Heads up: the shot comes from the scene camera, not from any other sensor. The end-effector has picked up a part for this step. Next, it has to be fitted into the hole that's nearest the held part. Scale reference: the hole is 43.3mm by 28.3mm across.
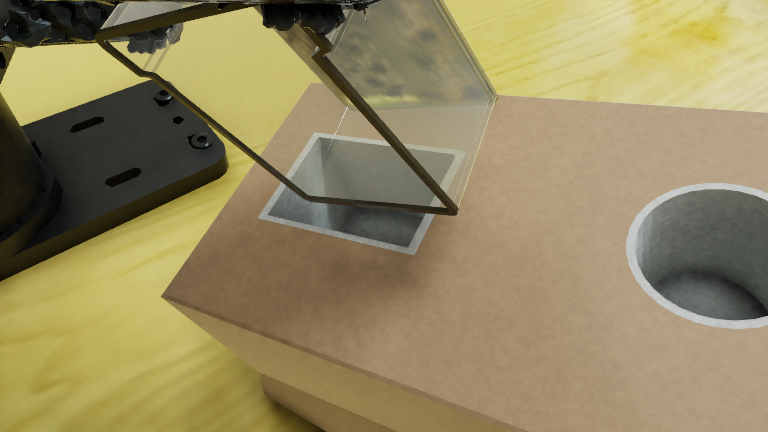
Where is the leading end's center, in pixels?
[399, 155]
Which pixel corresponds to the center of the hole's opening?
[358, 185]
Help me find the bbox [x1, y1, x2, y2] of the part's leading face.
[309, 101, 502, 218]
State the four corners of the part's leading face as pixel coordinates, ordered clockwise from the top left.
[351, 107], [502, 101], [462, 218], [309, 202]
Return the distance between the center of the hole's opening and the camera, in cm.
14.1 cm
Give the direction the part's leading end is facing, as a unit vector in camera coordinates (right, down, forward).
[0.51, 0.46, 0.73]
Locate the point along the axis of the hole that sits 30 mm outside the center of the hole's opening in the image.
[308, 98]
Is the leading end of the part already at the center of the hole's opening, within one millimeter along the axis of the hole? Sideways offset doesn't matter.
no
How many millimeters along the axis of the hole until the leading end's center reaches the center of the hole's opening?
13.8 mm
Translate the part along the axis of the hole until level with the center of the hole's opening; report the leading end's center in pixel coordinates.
[416, 193]
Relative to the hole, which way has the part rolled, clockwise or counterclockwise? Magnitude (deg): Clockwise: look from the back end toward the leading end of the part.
0.6 deg counterclockwise
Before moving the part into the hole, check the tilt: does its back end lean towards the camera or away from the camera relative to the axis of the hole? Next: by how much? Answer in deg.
0.6 deg towards
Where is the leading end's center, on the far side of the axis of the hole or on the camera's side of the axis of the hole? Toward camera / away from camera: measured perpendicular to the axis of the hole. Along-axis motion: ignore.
camera's side
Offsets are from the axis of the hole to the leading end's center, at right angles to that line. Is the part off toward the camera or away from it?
toward
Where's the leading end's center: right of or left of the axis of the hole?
right
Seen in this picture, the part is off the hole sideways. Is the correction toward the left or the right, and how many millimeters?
Toward the left, 11.9 mm
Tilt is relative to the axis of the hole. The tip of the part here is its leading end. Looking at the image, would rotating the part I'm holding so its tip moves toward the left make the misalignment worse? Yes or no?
No
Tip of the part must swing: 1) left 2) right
1
